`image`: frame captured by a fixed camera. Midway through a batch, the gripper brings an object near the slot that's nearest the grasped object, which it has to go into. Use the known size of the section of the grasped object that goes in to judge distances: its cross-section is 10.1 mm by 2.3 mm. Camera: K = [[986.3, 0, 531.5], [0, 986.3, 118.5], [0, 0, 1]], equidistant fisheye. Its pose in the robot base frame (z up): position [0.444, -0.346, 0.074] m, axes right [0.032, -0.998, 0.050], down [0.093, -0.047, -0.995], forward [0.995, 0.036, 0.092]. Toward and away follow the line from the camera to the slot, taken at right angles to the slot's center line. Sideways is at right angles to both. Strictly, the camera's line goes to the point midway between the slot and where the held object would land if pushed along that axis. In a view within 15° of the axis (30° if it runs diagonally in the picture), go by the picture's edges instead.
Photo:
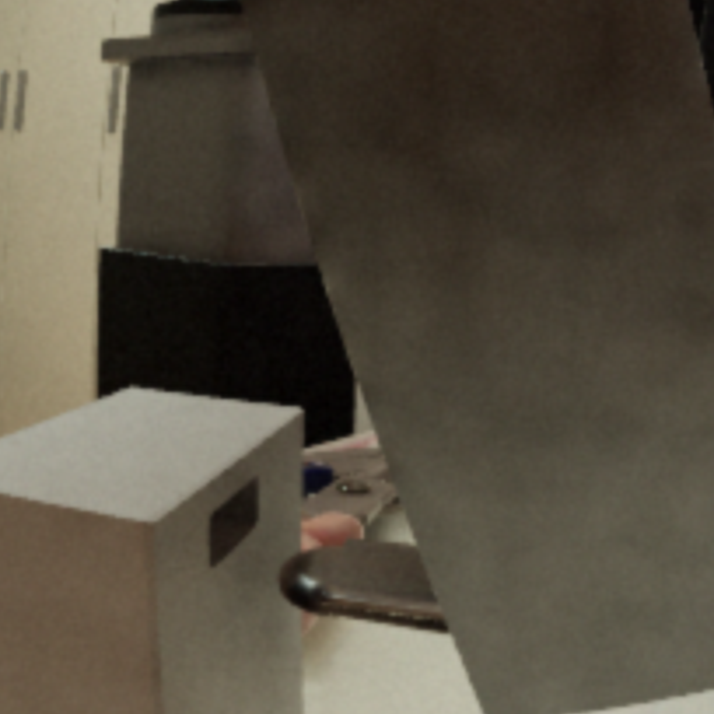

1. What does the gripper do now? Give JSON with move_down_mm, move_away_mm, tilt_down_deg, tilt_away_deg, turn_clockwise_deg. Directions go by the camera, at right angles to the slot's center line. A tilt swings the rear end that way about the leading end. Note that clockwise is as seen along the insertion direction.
{"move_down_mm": -3.4, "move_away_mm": -5.8, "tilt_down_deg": -1, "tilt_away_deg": 0, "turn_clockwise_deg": 12}

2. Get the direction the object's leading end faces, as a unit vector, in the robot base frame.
[0.00, 1.00, 0.02]

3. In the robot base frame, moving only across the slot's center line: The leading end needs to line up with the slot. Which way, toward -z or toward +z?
+z

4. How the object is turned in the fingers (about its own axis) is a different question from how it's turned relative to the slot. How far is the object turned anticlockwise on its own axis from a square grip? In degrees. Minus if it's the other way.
1

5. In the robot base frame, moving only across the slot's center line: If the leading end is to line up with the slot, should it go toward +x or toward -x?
-x

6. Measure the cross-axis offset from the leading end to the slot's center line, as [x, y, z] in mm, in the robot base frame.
[-4.2, 0.0, 5.3]

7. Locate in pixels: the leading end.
[280, 568]

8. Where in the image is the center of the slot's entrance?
[235, 520]

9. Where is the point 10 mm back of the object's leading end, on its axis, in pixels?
[399, 585]

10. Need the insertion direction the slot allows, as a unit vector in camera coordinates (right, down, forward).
[-1.00, -0.05, 0.04]

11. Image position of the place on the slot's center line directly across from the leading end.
[265, 525]

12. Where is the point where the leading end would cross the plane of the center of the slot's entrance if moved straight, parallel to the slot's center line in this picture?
[251, 564]

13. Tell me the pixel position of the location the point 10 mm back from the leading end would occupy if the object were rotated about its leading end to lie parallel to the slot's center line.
[399, 582]
